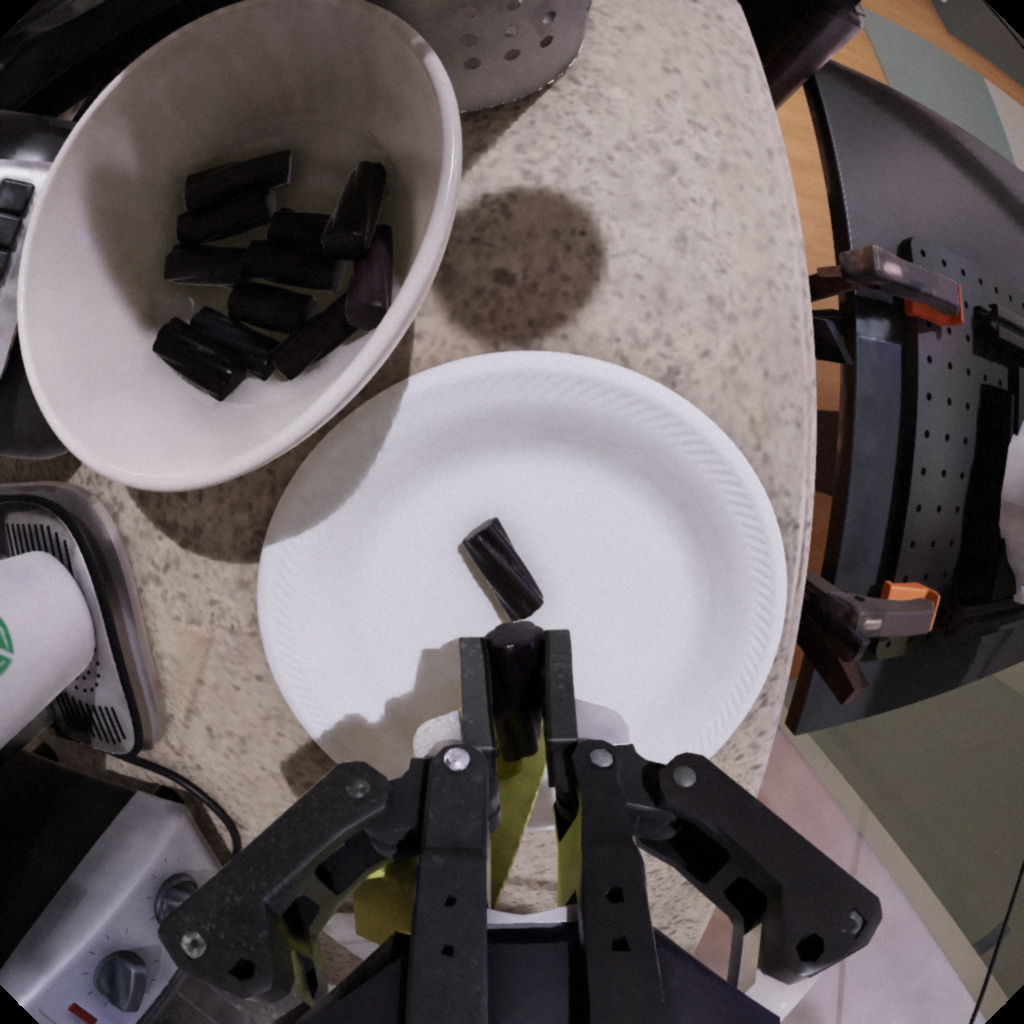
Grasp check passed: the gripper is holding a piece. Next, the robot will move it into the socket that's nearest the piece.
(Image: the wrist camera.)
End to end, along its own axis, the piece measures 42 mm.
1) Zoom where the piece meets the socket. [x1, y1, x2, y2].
[380, 560, 650, 830]
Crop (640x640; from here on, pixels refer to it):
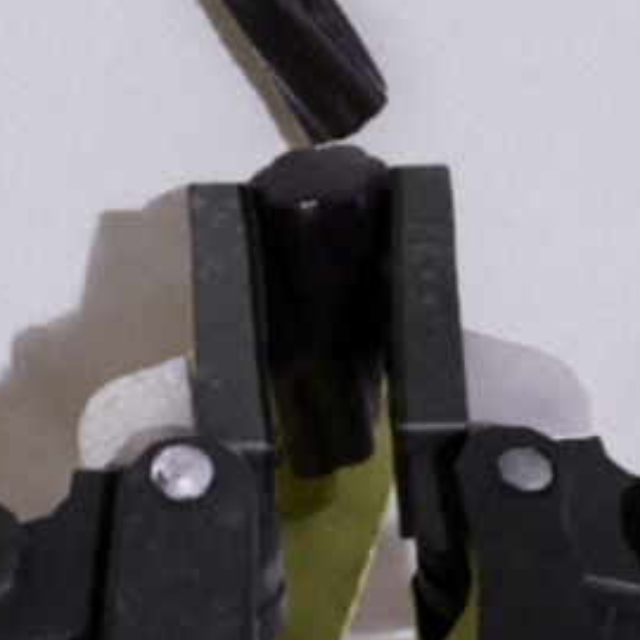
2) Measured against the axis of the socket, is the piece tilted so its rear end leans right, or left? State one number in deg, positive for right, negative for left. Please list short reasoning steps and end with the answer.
Leading end at (320, 445)
30 mm back along its center line: (313, 254)
If it were straight, that would be at (367, 258)
The difference has a component of 53.9 px left
At about 8.48 px/mm, that's 53.9 / 8.48 = 6.4 mm
Its rear end leans asin(6.4 / 30) = 12° that way, so its leading end points right
So: -12
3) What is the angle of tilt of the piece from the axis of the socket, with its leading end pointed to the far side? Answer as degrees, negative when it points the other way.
2
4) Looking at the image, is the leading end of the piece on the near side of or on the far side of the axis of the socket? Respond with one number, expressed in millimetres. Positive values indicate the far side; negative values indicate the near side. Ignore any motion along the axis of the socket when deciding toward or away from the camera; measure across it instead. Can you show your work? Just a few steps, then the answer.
Leading end at (320, 445), socket at (270, 475)
Gap along the axis ≈ 5.8 mm
Pushed straight in, it lands at (312, 476)
Its miss has a component of 7.5 px to the far side
Scale that way ≈ 4.82 px/mm
Offset = 7.5 / 4.82 = 1.6 mm
So: 1.6
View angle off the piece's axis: 49 deg
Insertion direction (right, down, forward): [-0.18, 0.96, 0.21]
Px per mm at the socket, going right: 7.6
